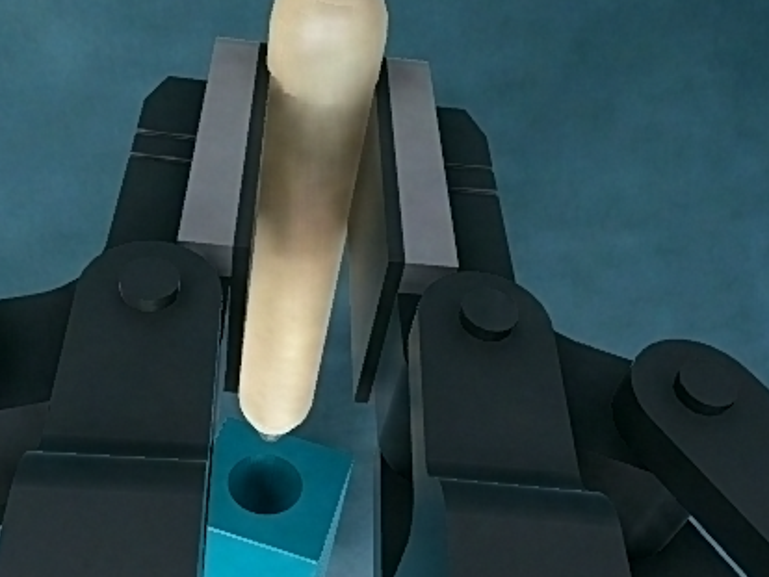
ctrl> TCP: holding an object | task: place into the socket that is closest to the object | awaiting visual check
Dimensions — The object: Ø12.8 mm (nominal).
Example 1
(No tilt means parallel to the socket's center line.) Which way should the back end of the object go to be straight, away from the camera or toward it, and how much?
Away from the camera, 9 degrees.
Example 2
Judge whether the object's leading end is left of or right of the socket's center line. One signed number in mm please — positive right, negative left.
-0.3
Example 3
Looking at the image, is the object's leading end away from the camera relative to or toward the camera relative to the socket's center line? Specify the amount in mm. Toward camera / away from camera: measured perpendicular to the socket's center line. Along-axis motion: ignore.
away, 2.1 mm
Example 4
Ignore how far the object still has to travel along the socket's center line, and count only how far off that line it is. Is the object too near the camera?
No
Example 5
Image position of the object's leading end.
(270, 434)
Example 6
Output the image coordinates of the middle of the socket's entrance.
(265, 483)
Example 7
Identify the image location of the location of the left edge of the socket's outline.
(227, 478)
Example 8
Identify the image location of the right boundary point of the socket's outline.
(302, 488)
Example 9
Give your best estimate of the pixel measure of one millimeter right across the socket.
5.2
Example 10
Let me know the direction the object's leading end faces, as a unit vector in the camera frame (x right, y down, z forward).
[-0.13, 0.60, 0.79]
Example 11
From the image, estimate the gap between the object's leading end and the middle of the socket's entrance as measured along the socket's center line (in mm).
11.9 mm
